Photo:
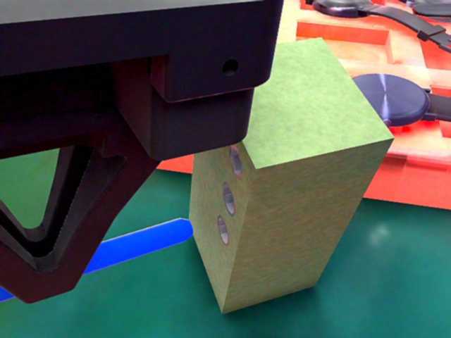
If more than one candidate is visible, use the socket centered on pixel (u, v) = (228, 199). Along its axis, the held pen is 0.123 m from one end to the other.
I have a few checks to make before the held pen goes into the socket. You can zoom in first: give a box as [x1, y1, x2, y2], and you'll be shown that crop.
[100, 110, 270, 280]
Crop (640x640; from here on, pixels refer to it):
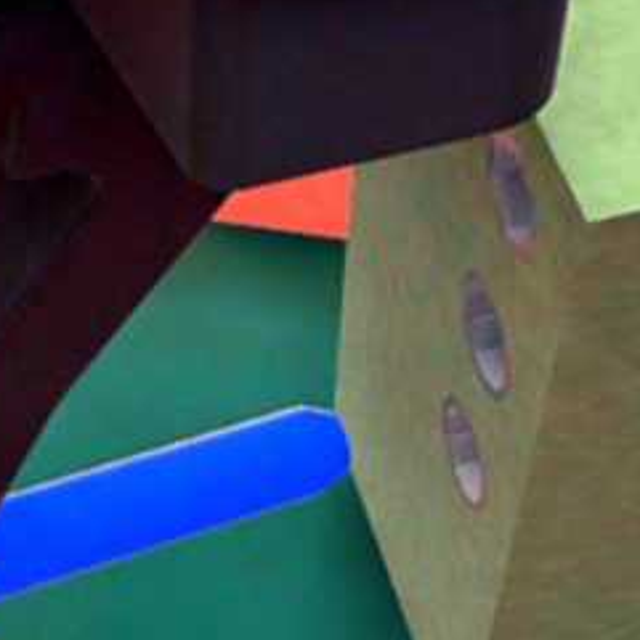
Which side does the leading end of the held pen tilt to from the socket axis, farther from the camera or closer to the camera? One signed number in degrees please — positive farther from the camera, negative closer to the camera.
+8
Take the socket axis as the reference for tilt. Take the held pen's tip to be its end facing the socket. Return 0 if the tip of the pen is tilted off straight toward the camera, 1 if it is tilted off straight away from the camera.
1
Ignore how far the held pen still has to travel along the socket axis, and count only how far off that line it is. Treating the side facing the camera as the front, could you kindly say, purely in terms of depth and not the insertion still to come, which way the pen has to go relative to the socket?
Toward the front
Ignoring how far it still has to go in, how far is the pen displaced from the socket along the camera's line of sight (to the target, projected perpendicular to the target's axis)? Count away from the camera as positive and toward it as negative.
+10 mm
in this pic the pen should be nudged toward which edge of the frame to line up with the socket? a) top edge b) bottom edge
a
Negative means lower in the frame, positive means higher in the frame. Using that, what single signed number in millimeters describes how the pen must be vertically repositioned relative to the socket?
+6 mm
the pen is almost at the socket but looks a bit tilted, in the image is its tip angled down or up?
its tip is angled up.
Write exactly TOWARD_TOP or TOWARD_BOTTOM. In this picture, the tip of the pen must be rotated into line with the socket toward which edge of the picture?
TOWARD_BOTTOM
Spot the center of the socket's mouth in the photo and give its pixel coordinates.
[484, 336]
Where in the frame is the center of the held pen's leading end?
[337, 441]
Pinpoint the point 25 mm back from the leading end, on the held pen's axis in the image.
[62, 528]
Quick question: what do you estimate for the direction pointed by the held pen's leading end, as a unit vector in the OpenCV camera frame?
[0.87, -0.24, 0.42]
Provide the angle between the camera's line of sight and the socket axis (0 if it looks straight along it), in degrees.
74°
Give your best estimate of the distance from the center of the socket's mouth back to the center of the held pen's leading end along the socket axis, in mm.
13 mm
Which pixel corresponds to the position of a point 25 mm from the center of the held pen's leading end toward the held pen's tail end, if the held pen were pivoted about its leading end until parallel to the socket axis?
[52, 512]
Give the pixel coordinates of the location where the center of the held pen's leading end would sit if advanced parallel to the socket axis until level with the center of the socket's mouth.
[471, 407]
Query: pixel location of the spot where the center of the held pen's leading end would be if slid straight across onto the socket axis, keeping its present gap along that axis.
[343, 370]
